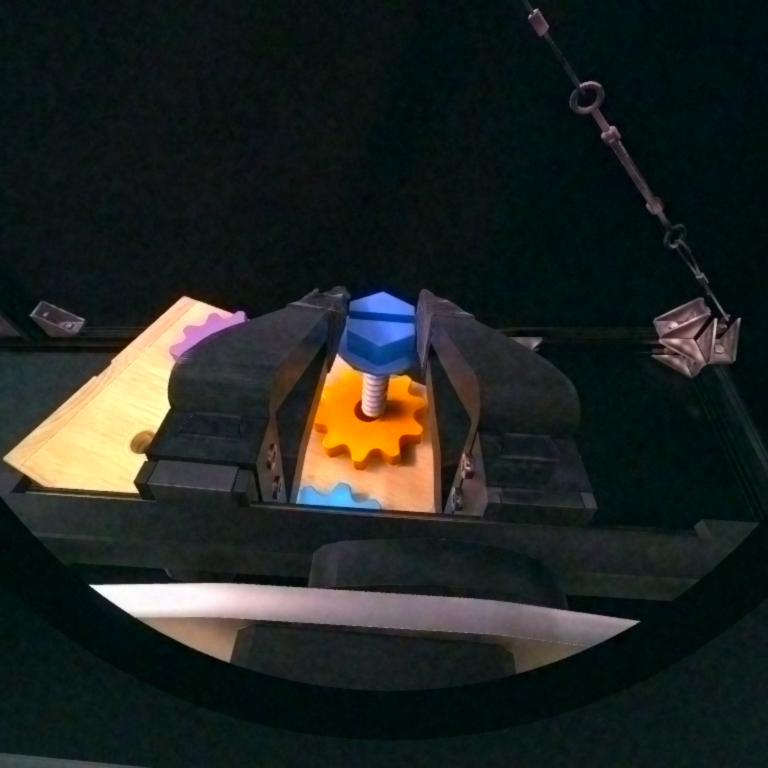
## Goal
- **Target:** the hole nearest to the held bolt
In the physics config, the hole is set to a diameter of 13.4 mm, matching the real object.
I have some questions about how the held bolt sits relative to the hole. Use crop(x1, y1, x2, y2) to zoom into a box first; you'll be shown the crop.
crop(330, 330, 430, 430)
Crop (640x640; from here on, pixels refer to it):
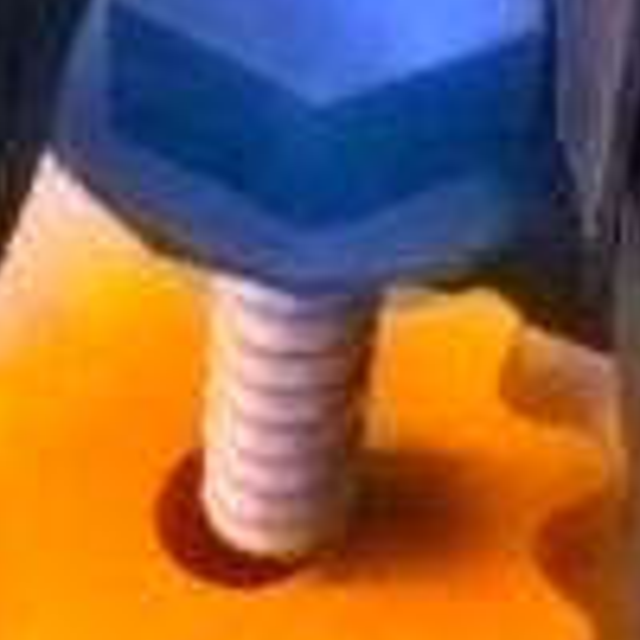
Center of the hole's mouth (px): (248, 508)
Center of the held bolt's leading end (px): (279, 497)
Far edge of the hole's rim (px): (238, 433)
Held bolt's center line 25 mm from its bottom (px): (299, 288)
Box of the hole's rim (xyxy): [155, 432, 340, 587]
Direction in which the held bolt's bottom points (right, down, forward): [-0.07, 0.59, 0.80]
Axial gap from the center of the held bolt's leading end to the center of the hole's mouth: 1.0 mm
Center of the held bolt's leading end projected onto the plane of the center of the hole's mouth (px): (280, 504)
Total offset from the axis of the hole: 2.4 mm
